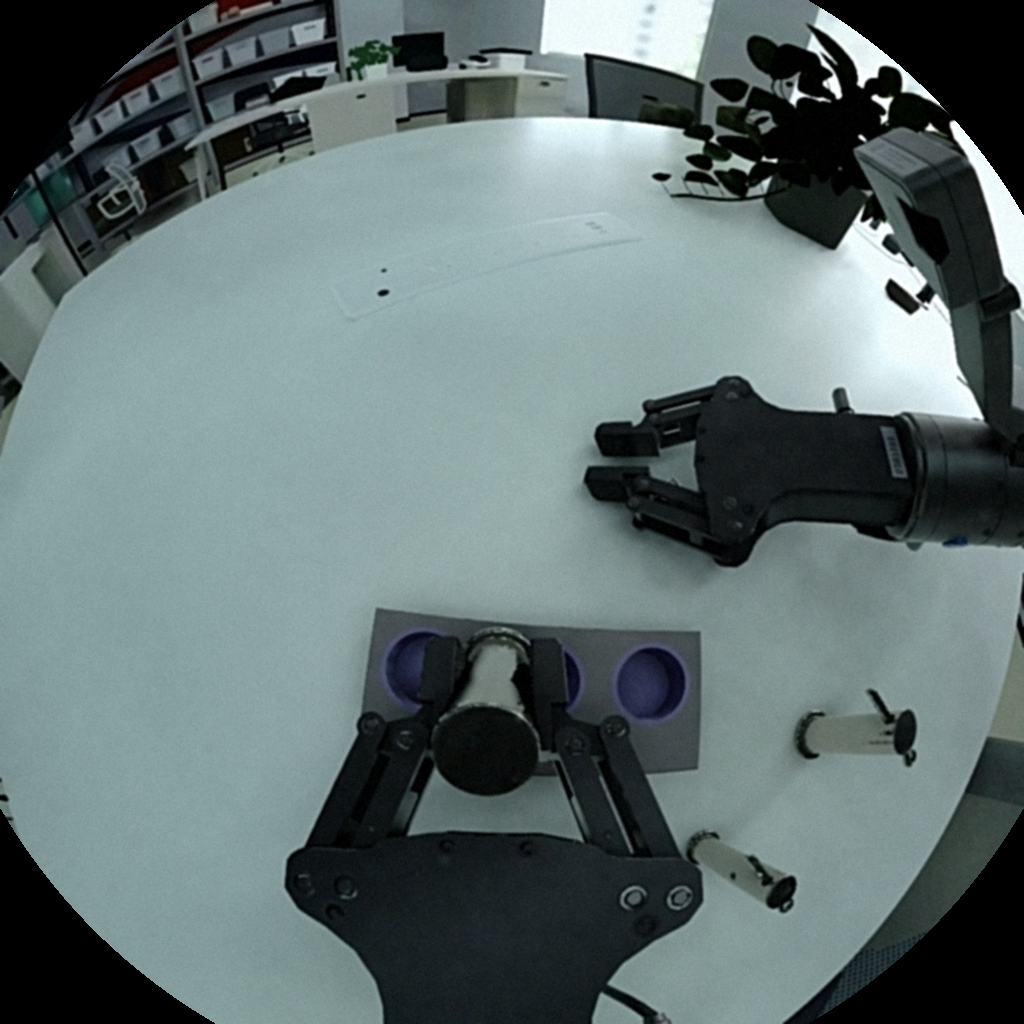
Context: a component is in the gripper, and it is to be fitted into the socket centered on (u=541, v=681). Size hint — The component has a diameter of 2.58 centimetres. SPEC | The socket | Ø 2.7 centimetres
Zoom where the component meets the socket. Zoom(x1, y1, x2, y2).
zoom(340, 410, 660, 730)
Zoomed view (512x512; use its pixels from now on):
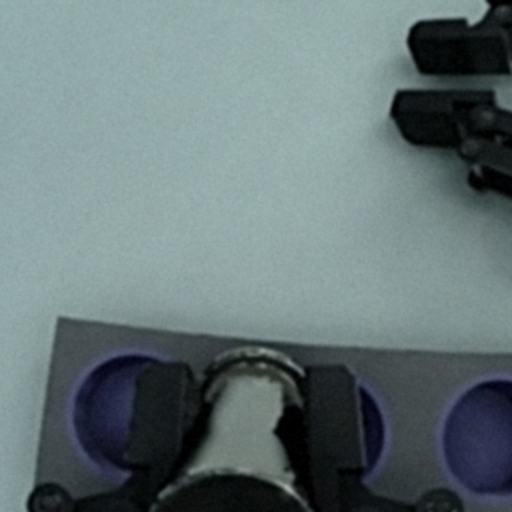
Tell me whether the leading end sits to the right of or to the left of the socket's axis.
Left
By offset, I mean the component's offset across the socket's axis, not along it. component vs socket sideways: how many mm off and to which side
14.7 mm, left
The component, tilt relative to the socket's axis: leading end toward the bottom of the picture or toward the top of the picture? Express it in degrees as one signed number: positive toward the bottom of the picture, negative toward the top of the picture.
-18
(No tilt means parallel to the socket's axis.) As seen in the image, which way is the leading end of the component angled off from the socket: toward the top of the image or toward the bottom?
top
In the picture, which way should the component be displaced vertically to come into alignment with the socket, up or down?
Down
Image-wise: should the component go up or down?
Down
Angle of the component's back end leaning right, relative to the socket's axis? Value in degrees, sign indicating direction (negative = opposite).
-3
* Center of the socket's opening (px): (322, 434)
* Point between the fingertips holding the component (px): (250, 368)
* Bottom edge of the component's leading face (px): (254, 465)
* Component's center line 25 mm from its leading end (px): (248, 444)
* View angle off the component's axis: 15 degrees
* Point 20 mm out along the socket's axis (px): (335, 431)
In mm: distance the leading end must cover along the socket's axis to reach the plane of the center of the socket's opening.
Unclear from nearly end-on: roughly 0 to 12 mm. A side view would settle it.
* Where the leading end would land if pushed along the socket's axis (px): (253, 409)
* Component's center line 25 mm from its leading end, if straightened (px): (257, 398)
